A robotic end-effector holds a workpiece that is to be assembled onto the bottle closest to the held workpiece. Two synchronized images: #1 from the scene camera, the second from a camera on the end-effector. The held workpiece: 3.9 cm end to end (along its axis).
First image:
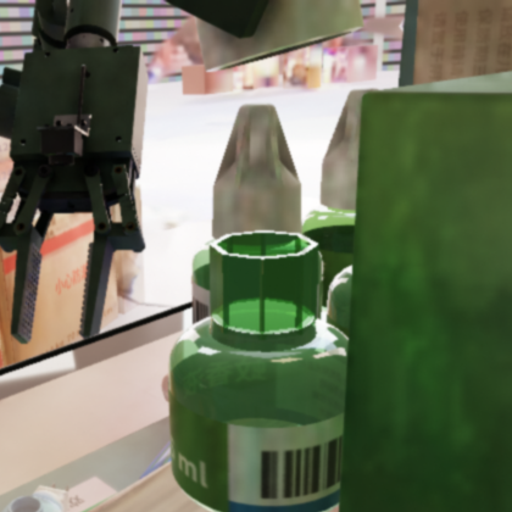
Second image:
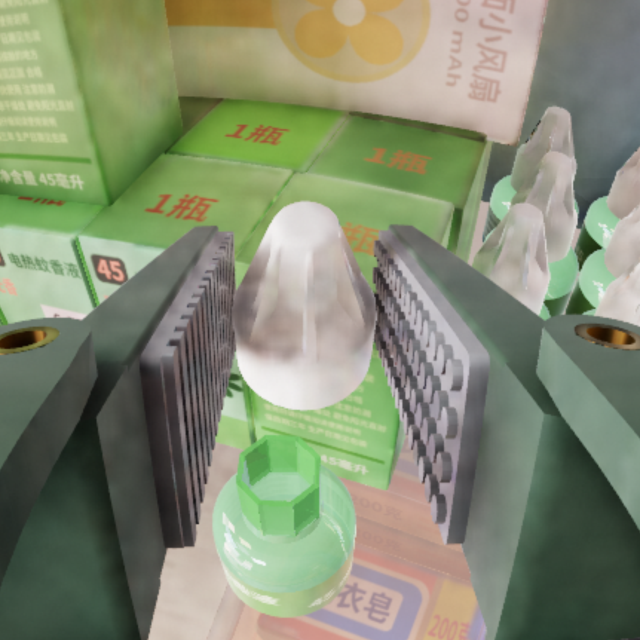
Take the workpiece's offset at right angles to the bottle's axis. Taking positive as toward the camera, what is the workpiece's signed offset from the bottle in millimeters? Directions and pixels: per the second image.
-5.2 mm
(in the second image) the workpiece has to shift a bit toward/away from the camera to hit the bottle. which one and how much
toward, 5.2 mm
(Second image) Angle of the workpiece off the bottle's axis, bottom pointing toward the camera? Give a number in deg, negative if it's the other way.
-13
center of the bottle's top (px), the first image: [263, 243]
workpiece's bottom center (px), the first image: [282, 51]
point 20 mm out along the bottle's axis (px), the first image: [264, 143]
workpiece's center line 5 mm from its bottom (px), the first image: [276, 21]
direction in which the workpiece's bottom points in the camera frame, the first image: [0.26, 0.94, 0.23]
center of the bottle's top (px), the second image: [278, 469]
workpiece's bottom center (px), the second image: [303, 349]
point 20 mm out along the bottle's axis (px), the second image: [273, 420]
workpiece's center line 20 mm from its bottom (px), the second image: [304, 293]
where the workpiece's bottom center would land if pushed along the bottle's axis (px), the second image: [306, 449]
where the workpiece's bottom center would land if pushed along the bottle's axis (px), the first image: [279, 255]
